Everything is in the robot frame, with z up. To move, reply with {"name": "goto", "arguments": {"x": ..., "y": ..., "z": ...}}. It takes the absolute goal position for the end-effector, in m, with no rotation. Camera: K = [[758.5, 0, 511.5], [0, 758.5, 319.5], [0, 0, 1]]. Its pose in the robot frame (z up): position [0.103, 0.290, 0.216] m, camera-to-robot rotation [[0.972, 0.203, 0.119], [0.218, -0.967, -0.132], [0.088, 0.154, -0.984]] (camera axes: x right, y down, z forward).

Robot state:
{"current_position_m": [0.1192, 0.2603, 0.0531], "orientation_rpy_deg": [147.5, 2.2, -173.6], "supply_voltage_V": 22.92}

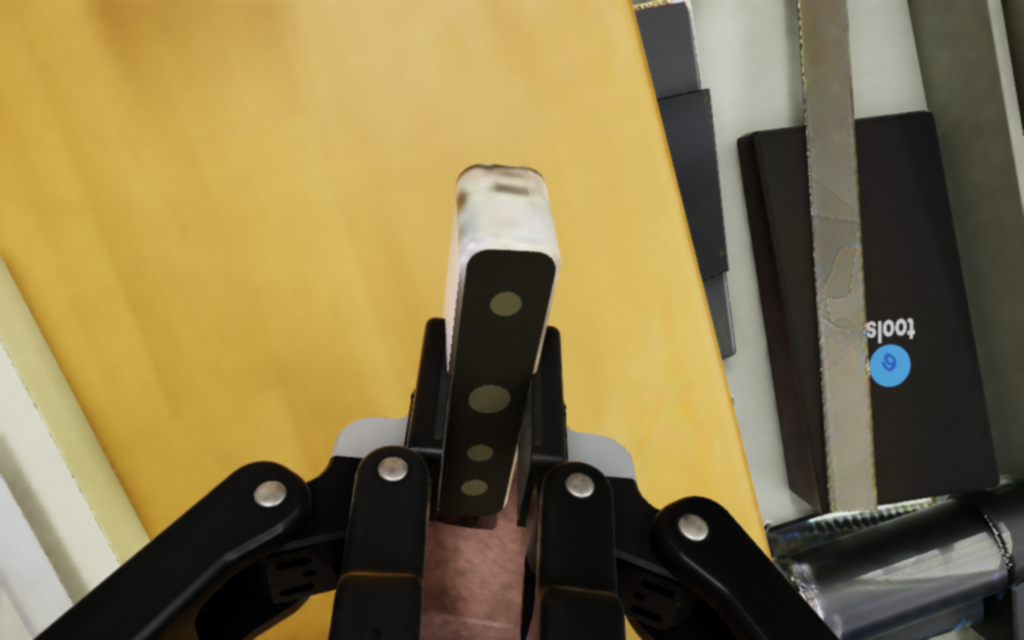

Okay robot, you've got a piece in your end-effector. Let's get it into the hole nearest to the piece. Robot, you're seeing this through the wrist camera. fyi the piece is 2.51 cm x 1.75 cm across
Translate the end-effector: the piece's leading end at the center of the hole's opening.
{"name": "goto", "arguments": {"x": 0.1195, "y": 0.2553, "z": 0.0479}}
